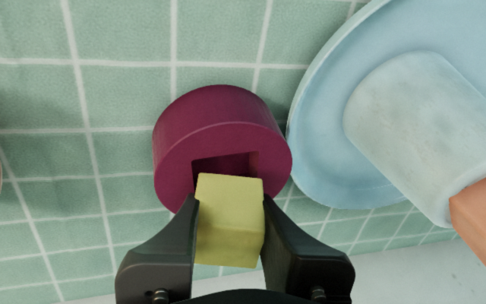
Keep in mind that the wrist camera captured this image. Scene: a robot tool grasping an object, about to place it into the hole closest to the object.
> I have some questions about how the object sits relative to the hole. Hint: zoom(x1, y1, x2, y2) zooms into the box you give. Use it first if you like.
zoom(150, 110, 300, 260)
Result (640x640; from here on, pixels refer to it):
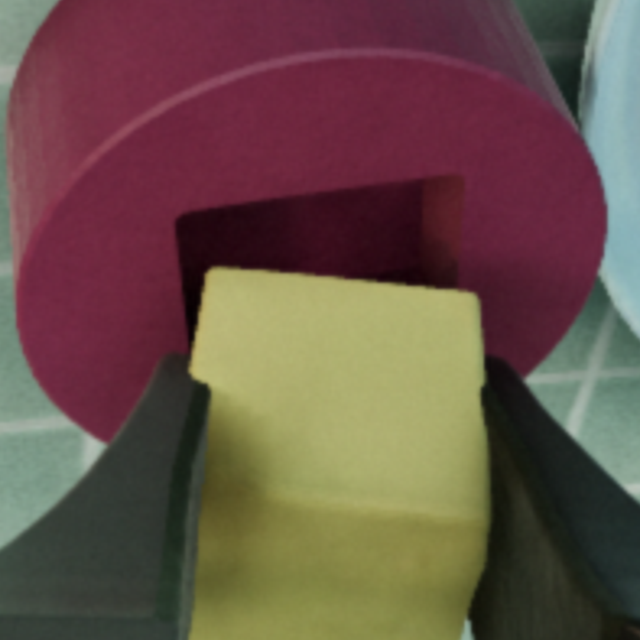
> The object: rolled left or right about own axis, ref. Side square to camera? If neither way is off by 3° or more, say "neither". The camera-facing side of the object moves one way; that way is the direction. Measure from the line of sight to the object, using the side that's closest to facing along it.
neither
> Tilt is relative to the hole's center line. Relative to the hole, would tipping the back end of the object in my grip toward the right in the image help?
Yes
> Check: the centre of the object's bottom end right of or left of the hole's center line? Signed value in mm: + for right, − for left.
-2
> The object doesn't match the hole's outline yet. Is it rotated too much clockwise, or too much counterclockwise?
It's rotated too much clockwise.
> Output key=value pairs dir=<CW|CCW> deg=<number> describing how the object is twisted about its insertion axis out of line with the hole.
dir=CW deg=5
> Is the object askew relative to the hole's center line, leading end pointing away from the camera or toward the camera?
away
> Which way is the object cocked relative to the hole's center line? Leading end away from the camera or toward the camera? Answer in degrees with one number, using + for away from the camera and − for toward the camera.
4
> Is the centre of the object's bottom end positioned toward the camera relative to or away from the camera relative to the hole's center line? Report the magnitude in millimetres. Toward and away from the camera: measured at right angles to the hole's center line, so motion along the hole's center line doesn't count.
7 mm away
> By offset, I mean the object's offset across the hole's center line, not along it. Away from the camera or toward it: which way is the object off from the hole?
away
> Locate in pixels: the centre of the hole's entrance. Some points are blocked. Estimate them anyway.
[324, 293]
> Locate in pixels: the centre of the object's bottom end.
[333, 371]
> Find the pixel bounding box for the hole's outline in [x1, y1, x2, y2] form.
[173, 170, 465, 405]
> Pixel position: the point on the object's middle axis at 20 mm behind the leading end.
[324, 495]
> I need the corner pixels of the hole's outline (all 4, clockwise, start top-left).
[173, 213], [465, 170], [452, 361], [195, 405]
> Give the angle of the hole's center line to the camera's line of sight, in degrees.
47
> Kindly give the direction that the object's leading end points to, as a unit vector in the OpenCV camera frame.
[0.02, -0.65, 0.76]
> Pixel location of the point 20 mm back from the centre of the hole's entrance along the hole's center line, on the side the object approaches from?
[356, 409]
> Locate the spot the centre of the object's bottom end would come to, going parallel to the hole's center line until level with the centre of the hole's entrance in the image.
[322, 329]
